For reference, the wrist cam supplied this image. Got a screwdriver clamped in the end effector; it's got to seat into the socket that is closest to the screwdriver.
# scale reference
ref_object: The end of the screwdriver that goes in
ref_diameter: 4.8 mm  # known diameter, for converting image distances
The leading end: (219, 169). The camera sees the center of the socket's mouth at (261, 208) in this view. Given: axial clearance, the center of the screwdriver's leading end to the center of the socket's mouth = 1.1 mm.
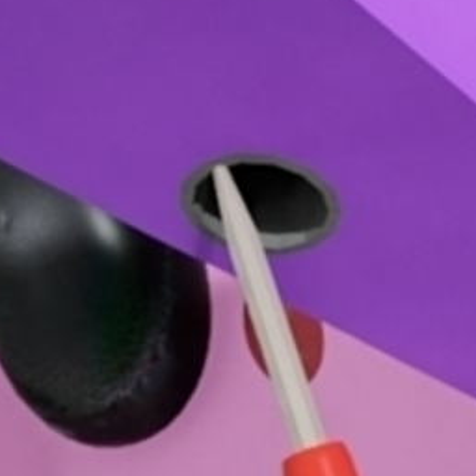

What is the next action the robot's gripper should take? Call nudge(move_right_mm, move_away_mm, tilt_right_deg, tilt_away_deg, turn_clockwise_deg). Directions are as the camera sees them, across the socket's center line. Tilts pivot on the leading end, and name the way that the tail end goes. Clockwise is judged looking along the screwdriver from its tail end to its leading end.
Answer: nudge(3.3, 5.1, -21, -9, 0)
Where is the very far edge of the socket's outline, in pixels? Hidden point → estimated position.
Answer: (256, 247)
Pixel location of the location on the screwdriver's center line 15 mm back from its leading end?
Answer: (281, 357)
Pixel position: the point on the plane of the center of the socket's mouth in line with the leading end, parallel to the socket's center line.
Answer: (220, 157)
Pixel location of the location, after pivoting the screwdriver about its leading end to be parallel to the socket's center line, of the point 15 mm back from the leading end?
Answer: (200, 349)
